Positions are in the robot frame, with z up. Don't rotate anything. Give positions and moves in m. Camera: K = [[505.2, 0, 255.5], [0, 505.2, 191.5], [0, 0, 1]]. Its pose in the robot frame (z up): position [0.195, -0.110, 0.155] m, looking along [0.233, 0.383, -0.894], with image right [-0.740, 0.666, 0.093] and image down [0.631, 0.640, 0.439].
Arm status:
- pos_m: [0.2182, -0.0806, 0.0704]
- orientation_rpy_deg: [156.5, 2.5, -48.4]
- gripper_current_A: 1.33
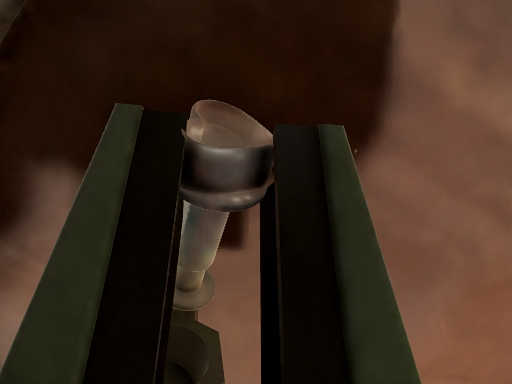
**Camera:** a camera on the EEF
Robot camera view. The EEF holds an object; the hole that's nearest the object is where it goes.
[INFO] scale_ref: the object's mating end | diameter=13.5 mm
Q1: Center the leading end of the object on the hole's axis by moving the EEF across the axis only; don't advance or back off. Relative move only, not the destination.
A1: [0.0017, 0.0027, 0.0090]
